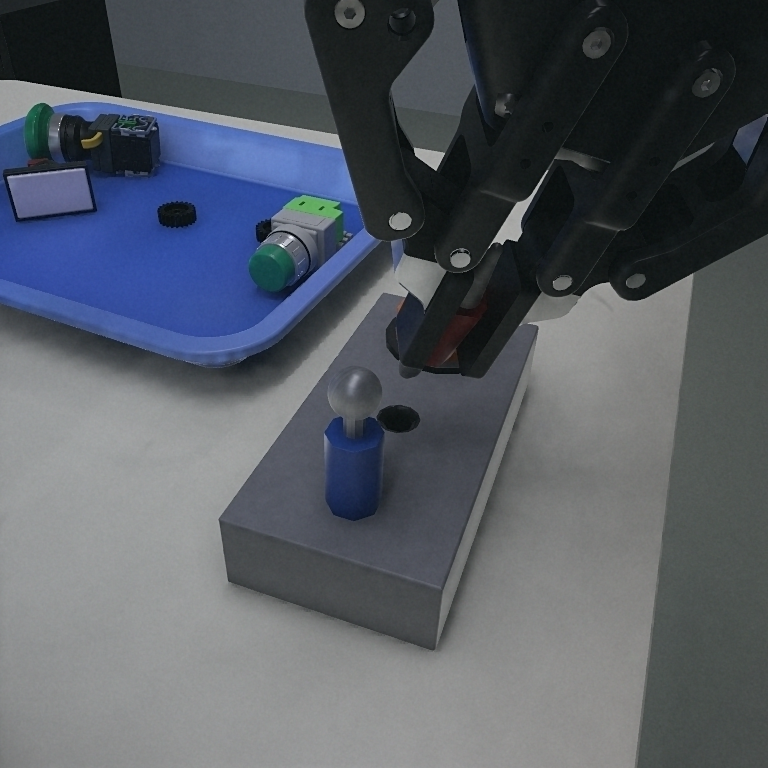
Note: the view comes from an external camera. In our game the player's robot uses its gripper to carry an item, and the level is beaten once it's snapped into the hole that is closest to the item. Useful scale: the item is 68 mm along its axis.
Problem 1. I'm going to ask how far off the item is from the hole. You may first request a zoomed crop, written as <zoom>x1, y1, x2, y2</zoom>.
<zoom>350, 340, 470, 460</zoom>
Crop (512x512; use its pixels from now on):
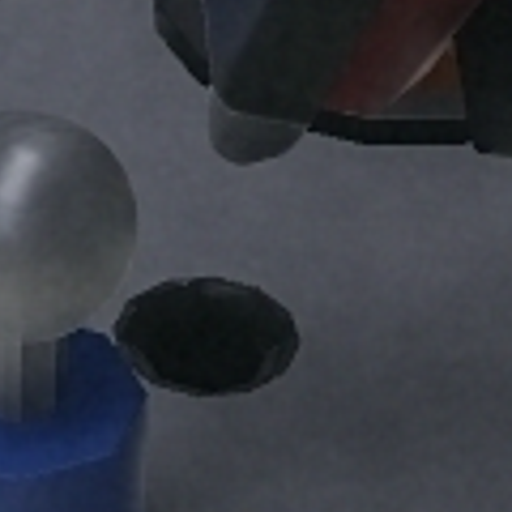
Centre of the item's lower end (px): (235, 138)
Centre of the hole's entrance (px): (206, 335)
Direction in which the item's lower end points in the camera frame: [-0.34, 0.48, 0.81]
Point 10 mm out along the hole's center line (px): (211, 239)
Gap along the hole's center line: 19 mm
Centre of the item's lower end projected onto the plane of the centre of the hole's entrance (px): (224, 327)
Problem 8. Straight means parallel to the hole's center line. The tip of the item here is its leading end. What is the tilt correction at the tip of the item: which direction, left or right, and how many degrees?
Right, 19°
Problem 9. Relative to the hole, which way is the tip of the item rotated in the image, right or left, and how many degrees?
Left, 19 degrees
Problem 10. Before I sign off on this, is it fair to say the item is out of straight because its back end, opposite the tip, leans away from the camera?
No
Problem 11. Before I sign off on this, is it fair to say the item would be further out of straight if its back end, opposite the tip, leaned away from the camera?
No
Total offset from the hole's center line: 2 mm
